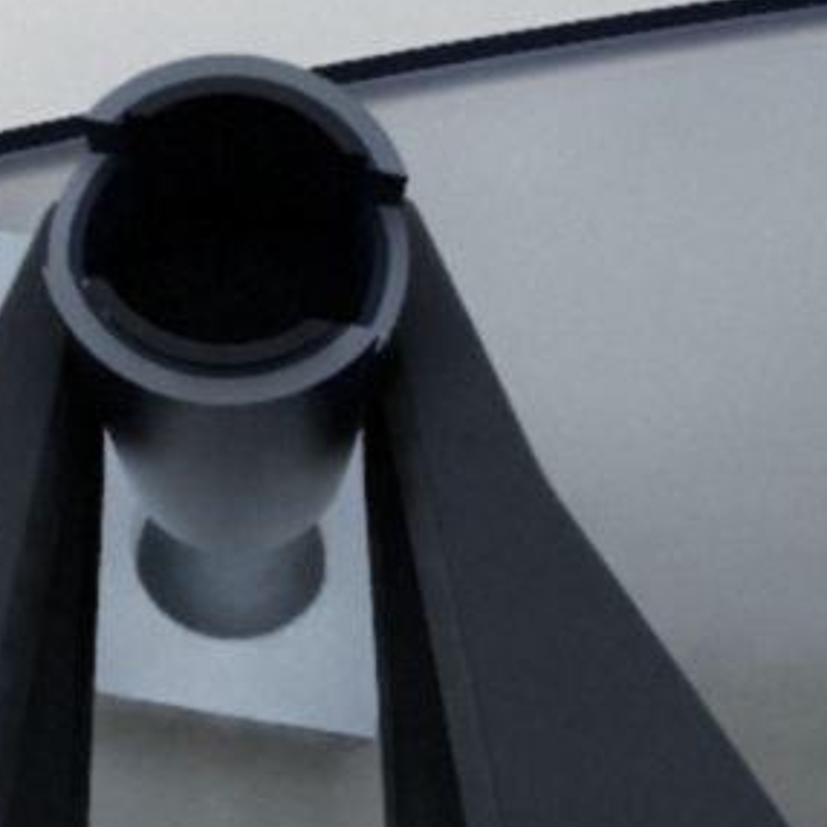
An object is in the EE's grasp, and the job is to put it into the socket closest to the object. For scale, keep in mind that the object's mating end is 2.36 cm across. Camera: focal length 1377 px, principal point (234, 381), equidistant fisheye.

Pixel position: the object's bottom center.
(235, 443)

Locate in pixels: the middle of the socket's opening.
(232, 538)

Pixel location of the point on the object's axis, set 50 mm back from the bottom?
(229, 278)

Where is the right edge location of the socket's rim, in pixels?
(335, 538)

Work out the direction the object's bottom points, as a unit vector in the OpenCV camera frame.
[0.01, 0.27, 0.96]

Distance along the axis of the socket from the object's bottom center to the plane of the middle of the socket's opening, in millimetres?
Unclear when looking along the axis: roughly 16 to 33 mm. A look from the side would settle it.

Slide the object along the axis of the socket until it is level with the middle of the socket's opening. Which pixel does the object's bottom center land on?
(232, 497)

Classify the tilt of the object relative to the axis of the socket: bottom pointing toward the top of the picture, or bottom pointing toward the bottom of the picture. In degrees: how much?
Up, 2°

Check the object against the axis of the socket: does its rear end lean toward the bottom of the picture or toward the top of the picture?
Down

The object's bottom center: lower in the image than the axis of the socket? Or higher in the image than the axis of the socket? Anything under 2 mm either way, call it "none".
Higher

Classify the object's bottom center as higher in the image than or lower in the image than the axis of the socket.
Higher

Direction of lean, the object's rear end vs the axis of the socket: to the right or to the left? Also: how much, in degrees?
Left, 1°

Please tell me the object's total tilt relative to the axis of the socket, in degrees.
3°
